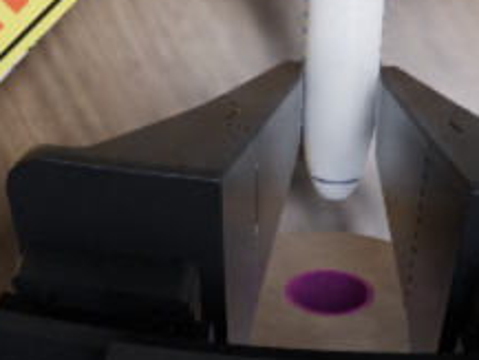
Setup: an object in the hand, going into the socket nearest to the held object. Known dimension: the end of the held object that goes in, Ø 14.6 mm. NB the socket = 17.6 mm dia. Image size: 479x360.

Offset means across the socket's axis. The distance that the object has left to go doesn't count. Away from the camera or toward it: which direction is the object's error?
Toward the camera.
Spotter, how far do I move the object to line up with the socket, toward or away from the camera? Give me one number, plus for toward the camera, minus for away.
-2.8 mm
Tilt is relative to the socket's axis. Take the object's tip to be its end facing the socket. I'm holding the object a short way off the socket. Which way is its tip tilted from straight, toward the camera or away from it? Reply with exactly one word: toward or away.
toward
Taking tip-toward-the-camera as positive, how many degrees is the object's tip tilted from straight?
3 degrees
